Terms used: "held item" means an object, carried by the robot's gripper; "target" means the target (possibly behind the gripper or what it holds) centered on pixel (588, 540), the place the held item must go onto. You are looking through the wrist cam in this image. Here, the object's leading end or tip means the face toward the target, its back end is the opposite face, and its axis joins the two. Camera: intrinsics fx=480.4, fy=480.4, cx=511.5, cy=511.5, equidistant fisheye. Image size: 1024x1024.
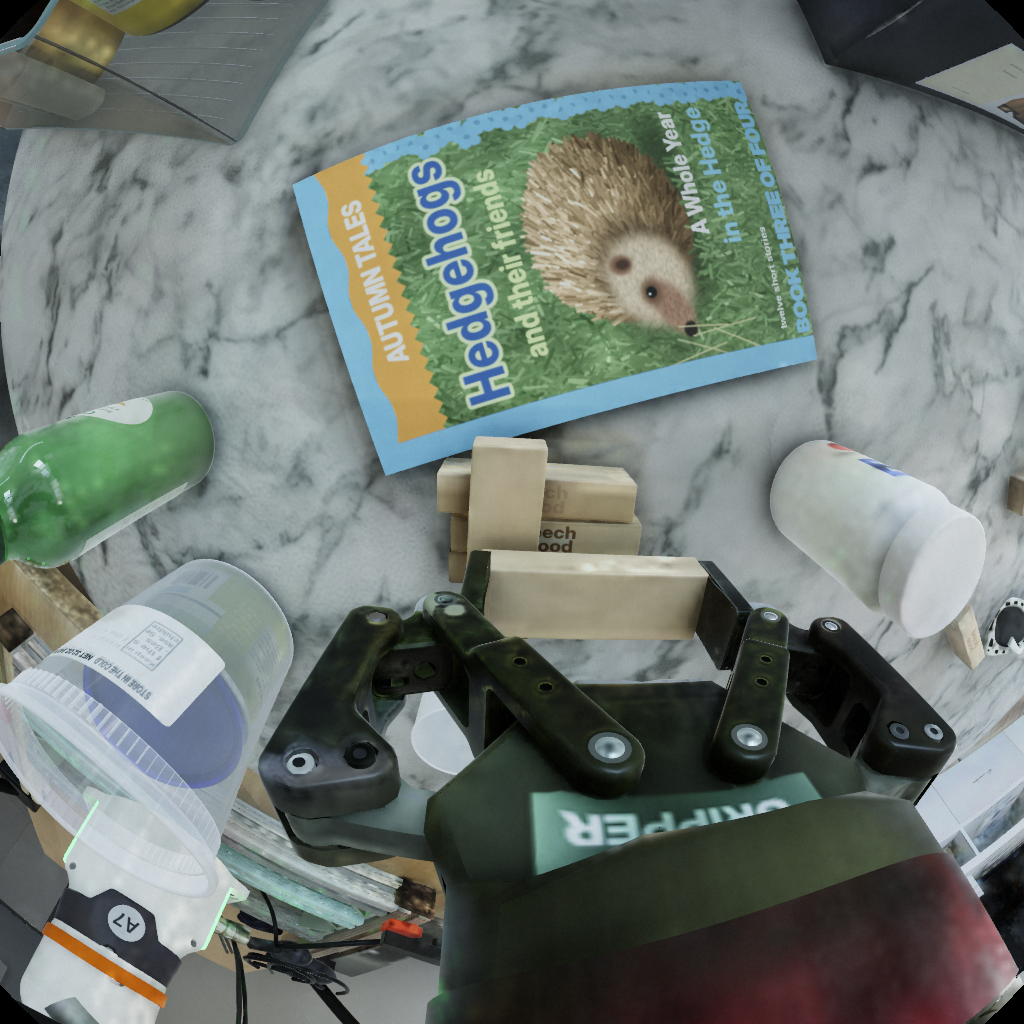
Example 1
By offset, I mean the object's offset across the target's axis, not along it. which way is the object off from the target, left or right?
left
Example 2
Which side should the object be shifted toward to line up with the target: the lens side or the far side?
the lens side
